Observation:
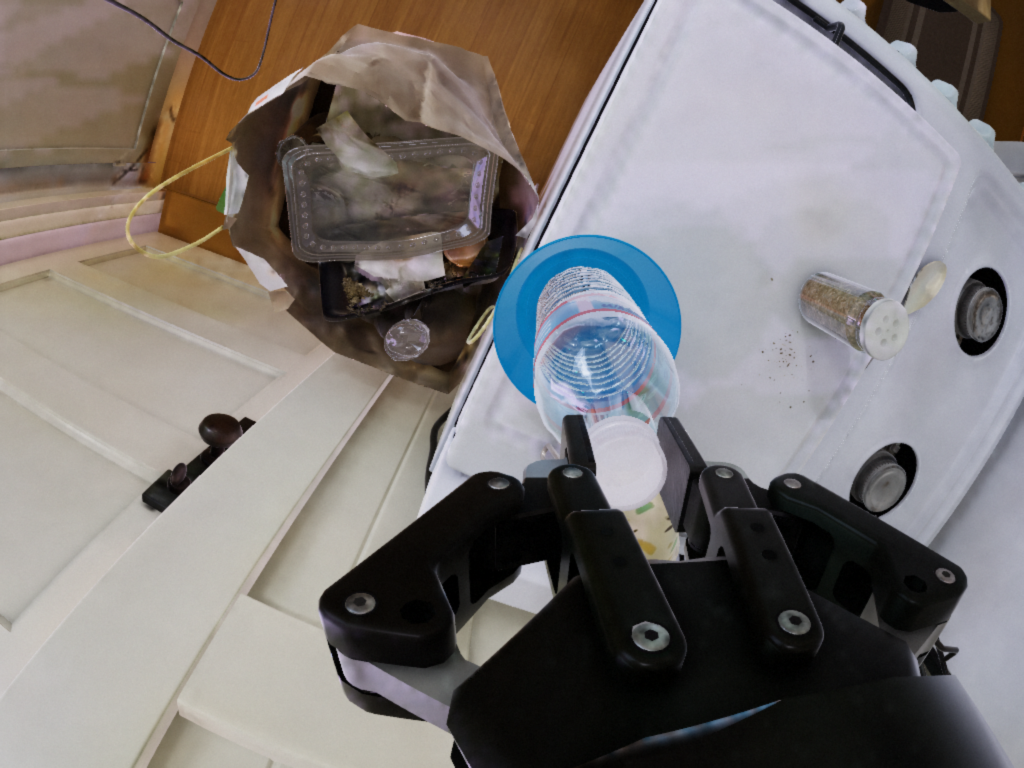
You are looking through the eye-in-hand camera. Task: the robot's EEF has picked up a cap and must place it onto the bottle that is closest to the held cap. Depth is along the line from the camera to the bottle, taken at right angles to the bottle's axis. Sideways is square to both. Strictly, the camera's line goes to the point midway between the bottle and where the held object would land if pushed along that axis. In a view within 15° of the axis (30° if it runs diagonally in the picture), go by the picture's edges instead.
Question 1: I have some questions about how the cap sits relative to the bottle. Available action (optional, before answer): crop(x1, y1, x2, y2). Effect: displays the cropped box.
crop(550, 340, 700, 490)
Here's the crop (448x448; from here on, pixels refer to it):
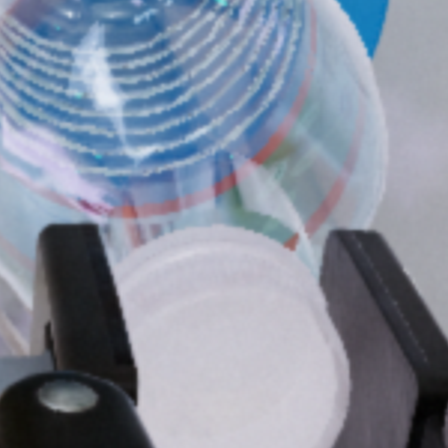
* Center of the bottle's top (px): [221, 304]
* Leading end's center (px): [205, 344]
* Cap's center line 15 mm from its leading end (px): [227, 406]
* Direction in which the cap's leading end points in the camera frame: [0.04, -0.30, 0.95]
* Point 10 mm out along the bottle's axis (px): [235, 346]
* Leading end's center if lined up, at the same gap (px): [231, 333]
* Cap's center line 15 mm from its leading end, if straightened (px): [226, 414]
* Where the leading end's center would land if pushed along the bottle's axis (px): [196, 314]

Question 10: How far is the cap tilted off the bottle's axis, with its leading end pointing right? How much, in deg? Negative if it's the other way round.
-2

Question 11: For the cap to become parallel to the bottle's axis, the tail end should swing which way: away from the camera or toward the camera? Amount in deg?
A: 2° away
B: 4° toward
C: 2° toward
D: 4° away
D

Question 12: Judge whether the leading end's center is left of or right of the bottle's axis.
Left

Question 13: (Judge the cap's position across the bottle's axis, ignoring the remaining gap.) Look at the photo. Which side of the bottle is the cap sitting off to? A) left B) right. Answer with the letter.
A
